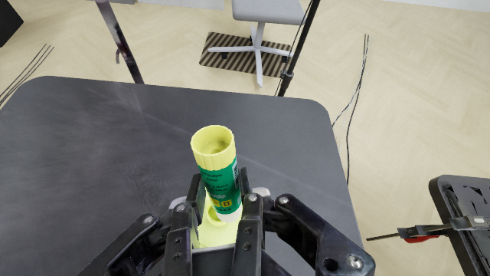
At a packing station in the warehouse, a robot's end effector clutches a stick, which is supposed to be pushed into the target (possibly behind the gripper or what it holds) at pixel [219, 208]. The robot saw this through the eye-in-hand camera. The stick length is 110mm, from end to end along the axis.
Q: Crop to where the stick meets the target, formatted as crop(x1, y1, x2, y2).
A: crop(180, 146, 310, 276)
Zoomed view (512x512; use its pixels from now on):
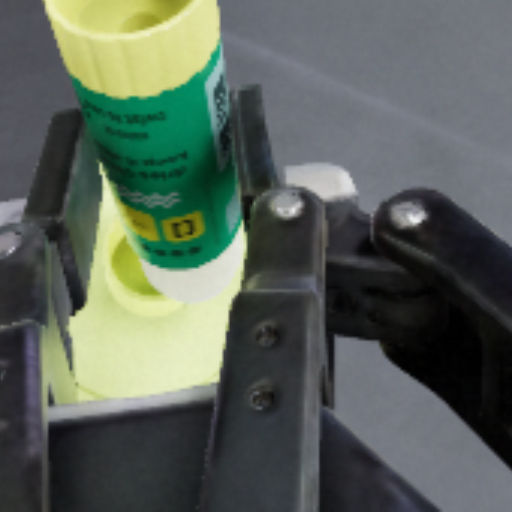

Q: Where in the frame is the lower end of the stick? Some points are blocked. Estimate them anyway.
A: (194, 258)

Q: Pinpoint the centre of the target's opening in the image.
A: (155, 246)

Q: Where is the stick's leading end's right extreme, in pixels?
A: (239, 256)

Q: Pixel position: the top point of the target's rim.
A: (158, 199)

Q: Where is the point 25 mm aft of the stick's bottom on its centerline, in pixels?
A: (183, 212)

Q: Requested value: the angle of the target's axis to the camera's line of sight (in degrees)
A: 12.6

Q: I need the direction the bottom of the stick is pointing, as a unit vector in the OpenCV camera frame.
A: [0.05, 0.71, 0.71]

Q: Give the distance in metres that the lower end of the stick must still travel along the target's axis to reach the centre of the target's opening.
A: Unclear from nearly end-on: about 0.0160 to 0.0430 m. A look from the side would help.

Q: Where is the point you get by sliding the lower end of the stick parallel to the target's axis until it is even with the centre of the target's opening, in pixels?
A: (189, 273)

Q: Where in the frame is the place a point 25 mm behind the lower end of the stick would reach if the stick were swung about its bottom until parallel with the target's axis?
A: (200, 236)

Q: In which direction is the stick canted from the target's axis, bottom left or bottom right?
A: right

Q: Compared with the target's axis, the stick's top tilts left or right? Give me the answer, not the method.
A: left

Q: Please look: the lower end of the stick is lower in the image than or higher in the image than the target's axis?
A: lower

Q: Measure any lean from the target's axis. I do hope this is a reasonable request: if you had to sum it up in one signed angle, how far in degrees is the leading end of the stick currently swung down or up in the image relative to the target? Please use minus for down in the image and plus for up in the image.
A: -13.4°

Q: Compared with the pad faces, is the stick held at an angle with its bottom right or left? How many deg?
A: 0.7° left
